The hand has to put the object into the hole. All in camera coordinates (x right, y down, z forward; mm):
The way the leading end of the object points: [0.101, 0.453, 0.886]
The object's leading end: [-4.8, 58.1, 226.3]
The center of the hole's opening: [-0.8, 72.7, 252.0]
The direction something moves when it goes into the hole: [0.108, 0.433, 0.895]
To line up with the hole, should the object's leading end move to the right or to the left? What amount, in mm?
Right, 0.7 mm
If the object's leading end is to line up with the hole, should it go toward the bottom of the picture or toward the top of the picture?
Down
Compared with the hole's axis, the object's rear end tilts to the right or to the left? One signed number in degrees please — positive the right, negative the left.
0
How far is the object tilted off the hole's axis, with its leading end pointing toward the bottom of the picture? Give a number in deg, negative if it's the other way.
1
